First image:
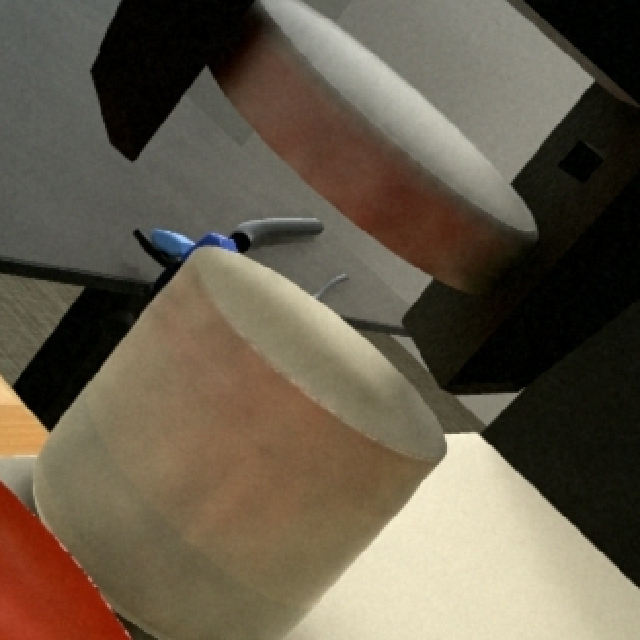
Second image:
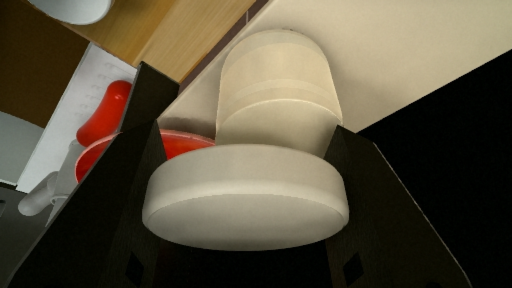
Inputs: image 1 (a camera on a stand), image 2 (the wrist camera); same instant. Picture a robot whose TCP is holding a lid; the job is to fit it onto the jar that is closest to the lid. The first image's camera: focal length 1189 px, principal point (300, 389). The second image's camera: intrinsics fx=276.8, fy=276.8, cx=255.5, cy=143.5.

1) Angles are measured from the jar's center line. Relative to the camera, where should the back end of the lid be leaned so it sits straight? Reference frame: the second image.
Toward the camera
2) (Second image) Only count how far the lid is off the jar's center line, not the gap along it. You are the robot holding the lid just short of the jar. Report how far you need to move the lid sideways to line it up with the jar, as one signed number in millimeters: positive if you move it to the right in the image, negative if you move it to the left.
+9.3 mm
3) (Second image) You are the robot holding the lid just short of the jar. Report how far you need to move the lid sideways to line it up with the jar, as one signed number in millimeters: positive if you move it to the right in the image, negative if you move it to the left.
+9.3 mm
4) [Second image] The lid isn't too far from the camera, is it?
No, it isn't.
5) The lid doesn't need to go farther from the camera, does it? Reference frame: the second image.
Yes, it does.
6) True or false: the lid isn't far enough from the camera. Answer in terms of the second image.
True
